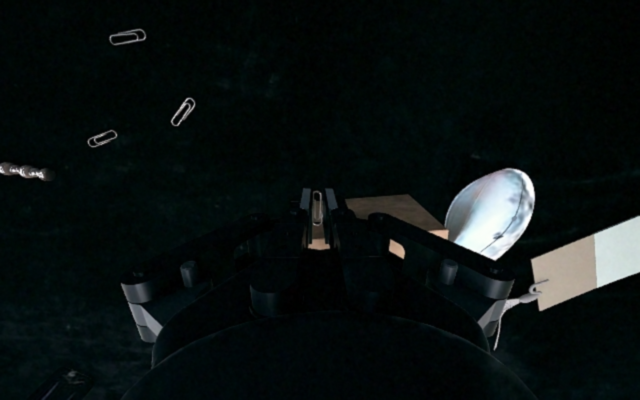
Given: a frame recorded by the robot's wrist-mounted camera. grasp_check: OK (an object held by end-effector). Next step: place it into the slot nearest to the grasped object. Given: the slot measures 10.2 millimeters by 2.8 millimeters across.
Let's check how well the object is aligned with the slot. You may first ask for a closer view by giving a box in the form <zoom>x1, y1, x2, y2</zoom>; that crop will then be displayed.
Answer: <zoom>270, 190, 370, 290</zoom>
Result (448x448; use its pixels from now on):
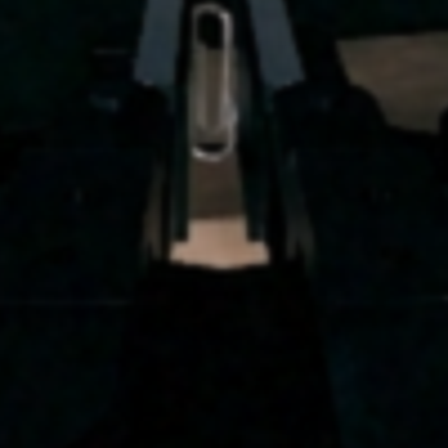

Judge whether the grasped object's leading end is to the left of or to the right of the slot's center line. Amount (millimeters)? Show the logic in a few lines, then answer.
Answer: Leading end at (208, 159), slot at (212, 147)
Gap along the axis ≈ 1.4 mm
Pushed straight in, it lands at (209, 166)
Its miss has a component of 5.0 px left
Scale that way ≈ 5.94 px/mm
Offset = 5.0 / 5.94 = 0.8 mm
Answer: Left, 0.8 mm

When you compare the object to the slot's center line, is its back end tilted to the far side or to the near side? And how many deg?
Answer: Near side, 12°

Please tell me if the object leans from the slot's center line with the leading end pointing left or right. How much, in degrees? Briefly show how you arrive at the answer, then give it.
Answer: Leading end at (208, 159)
20 mm back along its center line: (213, 56)
If it were straight, that would be at (197, 45)
The difference has a component of 14.0 px right
At about 6.39 px/mm, that's 14.0 / 6.39 = 2.2 mm
Its back end leans asin(2.2 / 20) = 6° that way, so its leading end points left
Answer: Left, 6°

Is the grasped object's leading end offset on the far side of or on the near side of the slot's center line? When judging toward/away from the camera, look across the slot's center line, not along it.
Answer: Near side

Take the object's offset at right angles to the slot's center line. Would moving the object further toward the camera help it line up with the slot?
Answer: No
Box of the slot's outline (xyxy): [182, 141, 242, 153]
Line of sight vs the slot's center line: 65°
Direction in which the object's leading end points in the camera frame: [-0.04, 0.85, 0.52]
